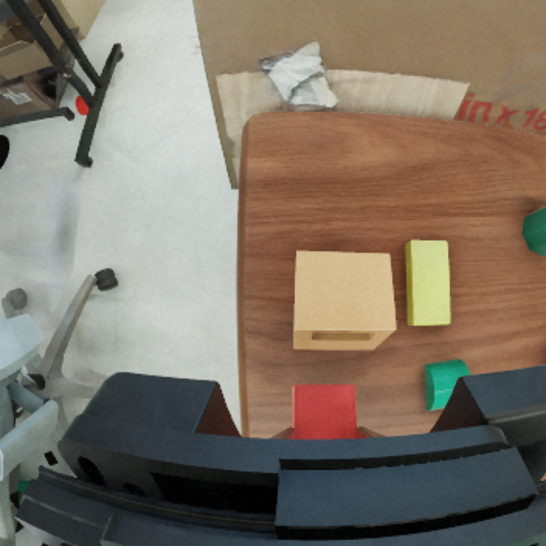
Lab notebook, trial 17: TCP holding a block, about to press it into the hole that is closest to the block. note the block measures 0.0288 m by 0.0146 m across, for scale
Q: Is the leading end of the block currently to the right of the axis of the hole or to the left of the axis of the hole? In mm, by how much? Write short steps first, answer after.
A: Leading end at (323, 384), hole at (343, 336)
Gap along the axis ≈ 25.0 mm
Pushed straight in, it lands at (322, 334)
Its miss has a component of 20.1 px to the left
Scale that way ≈ 1.99 px/mm
Offset = 20.1 / 1.99 = 10.1 mm
Answer: 10.1 mm left

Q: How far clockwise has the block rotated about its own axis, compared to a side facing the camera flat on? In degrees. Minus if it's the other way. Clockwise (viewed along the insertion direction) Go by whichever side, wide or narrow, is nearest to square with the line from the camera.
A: 10

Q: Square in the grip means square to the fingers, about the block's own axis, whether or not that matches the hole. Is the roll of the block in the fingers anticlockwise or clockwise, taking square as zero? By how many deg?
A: 9 degrees clockwise

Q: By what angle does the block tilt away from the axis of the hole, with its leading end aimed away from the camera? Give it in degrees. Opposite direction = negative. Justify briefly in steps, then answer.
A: If it were straight, the block would be seen about 85° from end-on
It's seen about 86° from end-on
Its back end leans 86 - 85 = 1° further from the camera, so its leading end points nearer to the camera
Answer: -1

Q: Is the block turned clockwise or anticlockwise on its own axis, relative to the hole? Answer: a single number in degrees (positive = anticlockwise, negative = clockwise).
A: -4

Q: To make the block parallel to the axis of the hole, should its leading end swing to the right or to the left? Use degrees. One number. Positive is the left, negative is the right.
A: 0
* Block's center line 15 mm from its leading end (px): (323, 415)
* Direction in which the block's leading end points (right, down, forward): [-0.01, -0.91, 0.42]
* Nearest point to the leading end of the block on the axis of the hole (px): (344, 385)
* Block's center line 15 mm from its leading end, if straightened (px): (323, 415)
